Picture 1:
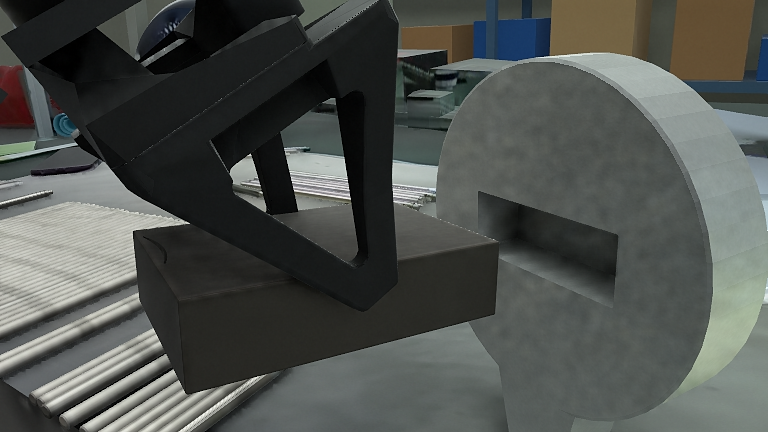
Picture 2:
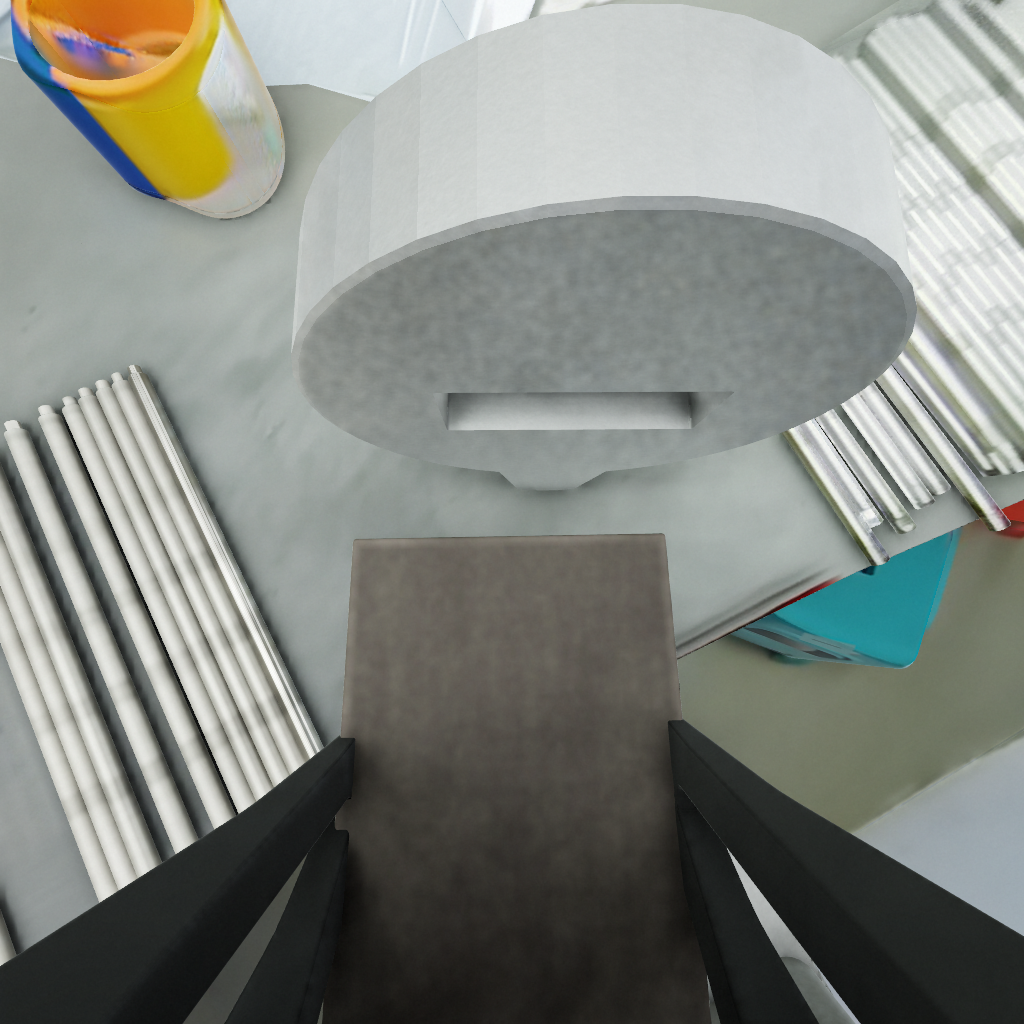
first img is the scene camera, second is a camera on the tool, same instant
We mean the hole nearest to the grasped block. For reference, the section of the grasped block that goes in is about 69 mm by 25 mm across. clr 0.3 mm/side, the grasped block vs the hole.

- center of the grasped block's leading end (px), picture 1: (435, 250)
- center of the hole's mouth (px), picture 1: (537, 242)
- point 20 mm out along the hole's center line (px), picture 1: (495, 254)
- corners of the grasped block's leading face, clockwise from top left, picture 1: (387, 198), (500, 241), (496, 315), (387, 256)
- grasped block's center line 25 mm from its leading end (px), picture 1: (376, 260)
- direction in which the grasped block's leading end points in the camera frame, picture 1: [0.86, -0.12, 0.49]
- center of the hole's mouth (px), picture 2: (576, 412)
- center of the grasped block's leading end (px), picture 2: (509, 544)
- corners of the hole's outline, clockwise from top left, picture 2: (432, 392), (735, 391), (691, 428), (447, 430)
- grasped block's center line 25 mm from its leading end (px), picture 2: (511, 650)
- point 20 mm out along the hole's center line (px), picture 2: (578, 489)
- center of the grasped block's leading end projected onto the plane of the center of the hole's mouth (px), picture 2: (508, 413)
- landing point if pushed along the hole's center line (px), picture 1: (506, 231)
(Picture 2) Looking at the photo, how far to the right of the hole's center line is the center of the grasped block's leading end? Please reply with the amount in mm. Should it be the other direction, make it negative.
-17.4
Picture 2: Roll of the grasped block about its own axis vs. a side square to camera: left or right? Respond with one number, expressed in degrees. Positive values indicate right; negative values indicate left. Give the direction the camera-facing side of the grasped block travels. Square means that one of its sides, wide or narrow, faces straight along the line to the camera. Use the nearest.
-1
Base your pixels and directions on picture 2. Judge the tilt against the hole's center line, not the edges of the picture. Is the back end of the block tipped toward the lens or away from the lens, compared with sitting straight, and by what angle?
Toward the lens, 4°
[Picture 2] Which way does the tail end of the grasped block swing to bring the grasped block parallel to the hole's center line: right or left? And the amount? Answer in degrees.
1° left
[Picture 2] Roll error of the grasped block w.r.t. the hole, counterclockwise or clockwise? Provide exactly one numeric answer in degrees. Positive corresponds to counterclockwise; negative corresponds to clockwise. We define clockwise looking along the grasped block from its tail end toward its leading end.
1
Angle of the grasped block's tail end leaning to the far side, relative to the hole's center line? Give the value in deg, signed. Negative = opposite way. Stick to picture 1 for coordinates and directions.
-2
